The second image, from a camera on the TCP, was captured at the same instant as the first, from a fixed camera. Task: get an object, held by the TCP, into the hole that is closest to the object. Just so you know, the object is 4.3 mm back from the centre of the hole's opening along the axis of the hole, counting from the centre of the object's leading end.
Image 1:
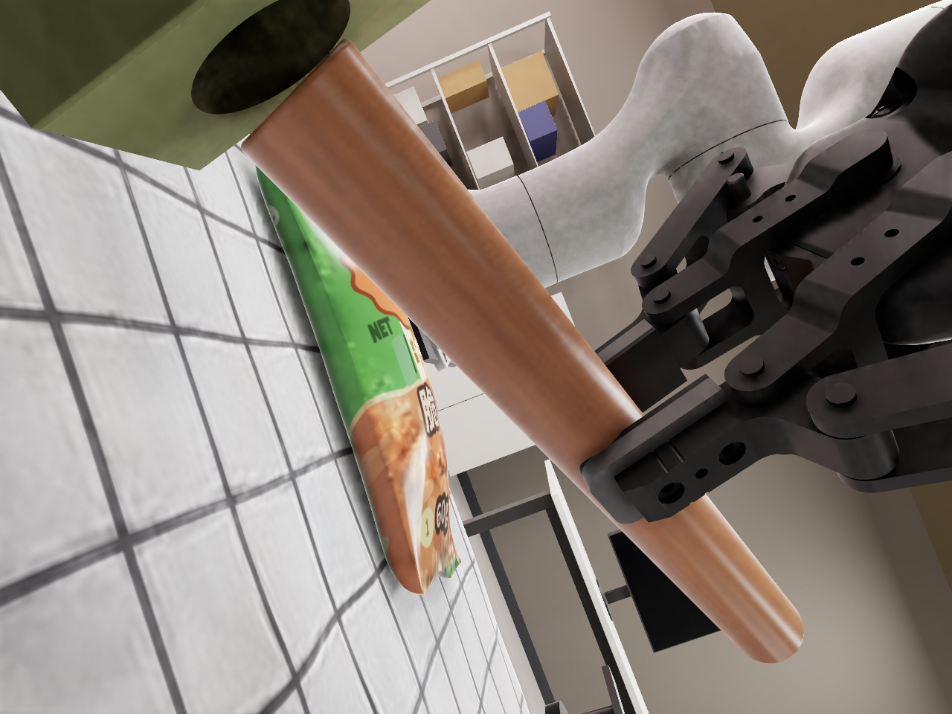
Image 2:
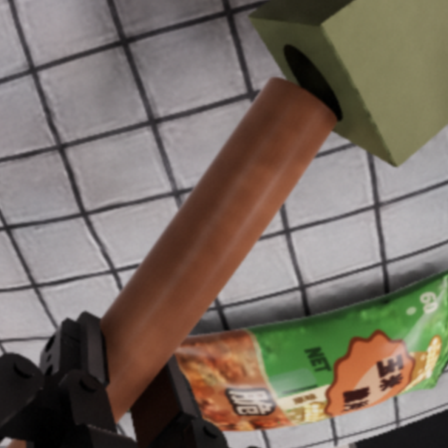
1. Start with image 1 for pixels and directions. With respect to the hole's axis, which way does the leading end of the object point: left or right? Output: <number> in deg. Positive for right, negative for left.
-8
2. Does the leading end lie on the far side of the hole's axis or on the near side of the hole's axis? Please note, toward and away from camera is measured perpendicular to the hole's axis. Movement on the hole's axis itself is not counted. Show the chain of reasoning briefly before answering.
Image 1: leading end at (290, 89), hole at (274, 56)
Image 2: leading end at (304, 98), hole at (312, 83)
Let g be the gap along the axis, d the offset away from image 1's camera, and s the offset to the right in image 1
s ≈ -1.0 mm
In image 1 it looks 5.1 mm out along the axis: 0.93 g + 0.36 d = 5.1
In image 2 it looks 2.3 mm across the axis (down is positive): 0.9 d + 0.45 s = 2.3
Solving: g = 4.3 mm, d = 3.1 mm
Answer: Far side
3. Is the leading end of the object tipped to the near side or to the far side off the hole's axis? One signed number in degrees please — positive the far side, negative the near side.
-18
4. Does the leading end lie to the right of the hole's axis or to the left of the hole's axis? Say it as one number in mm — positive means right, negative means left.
-1.0
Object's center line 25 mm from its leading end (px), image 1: (390, 203)
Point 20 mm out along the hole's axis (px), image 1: (349, 165)
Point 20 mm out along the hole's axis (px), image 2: (261, 120)
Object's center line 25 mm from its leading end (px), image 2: (260, 163)
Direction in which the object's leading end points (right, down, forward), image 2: [0.57, -0.82, 0.07]
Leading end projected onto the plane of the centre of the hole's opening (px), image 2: (315, 90)
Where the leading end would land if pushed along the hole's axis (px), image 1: (274, 66)
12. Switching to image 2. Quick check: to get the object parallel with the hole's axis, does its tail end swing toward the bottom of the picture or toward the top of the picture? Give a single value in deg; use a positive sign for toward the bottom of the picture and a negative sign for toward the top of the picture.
-19
